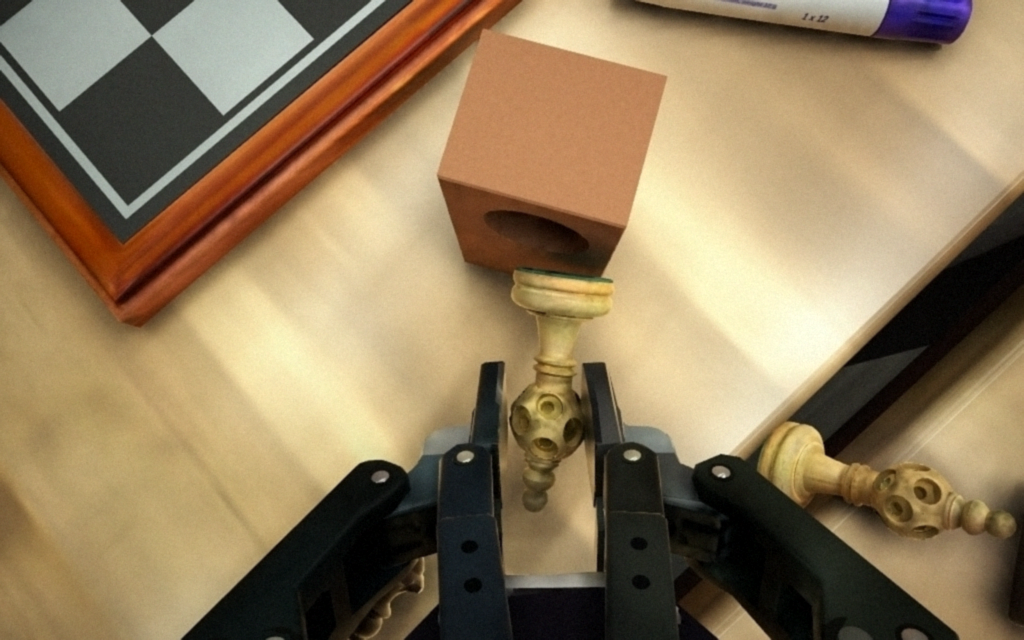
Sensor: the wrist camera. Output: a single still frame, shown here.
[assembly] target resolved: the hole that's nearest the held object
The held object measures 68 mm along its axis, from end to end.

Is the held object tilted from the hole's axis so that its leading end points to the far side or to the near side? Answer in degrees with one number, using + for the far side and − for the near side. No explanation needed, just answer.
-14

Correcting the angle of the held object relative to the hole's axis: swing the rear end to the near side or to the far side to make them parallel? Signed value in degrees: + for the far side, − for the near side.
-14

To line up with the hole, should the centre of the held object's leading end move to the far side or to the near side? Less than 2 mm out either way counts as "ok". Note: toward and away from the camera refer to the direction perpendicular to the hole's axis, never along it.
near side

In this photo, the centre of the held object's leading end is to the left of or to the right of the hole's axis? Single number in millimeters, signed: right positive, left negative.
10.4

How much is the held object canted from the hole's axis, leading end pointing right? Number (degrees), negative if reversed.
-9

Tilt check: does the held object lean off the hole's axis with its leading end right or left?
left

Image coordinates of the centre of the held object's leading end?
(564, 272)

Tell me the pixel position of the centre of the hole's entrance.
(535, 233)

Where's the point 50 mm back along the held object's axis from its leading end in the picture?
(542, 450)

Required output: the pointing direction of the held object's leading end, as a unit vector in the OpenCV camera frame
[0.12, -0.99, -0.09]

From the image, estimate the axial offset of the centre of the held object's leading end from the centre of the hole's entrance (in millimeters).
5.2 mm

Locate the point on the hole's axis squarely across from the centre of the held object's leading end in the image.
(529, 251)

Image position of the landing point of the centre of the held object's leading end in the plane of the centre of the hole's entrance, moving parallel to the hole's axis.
(569, 254)
